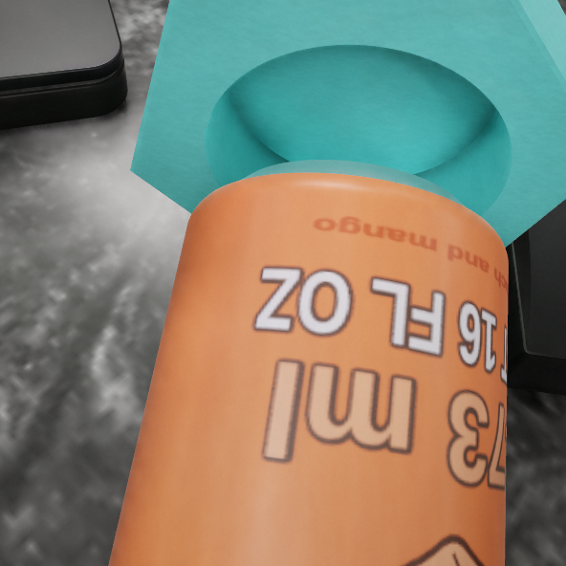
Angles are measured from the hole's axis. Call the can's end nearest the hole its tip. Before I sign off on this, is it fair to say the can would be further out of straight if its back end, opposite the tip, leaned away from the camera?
Yes
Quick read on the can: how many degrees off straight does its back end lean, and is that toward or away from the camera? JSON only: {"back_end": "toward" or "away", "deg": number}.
{"back_end": "away", "deg": 14}
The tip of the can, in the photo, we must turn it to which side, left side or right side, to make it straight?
left
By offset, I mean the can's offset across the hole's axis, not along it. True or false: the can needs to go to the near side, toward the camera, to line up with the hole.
True
